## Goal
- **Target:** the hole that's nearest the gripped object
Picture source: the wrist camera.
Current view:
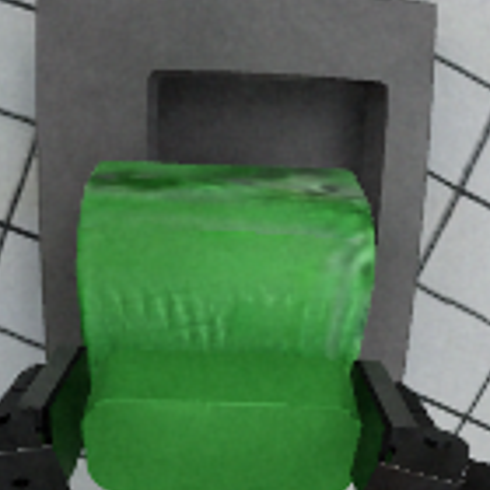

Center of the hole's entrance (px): (265, 189)
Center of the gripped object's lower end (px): (220, 274)
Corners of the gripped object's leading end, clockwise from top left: (96, 159), (352, 168), (324, 375), (108, 366)
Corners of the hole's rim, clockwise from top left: (146, 70), (389, 82), (371, 306), (145, 297)
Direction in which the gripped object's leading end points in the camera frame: [0.04, -0.60, 0.80]
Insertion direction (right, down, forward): [0.03, -0.40, 0.92]
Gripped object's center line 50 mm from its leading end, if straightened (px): (218, 333)
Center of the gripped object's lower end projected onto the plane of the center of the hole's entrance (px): (220, 260)
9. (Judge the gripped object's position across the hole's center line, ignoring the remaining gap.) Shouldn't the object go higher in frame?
Yes
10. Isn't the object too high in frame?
No
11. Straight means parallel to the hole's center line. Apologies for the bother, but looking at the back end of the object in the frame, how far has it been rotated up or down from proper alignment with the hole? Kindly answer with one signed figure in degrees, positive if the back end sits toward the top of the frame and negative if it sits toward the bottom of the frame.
-13°
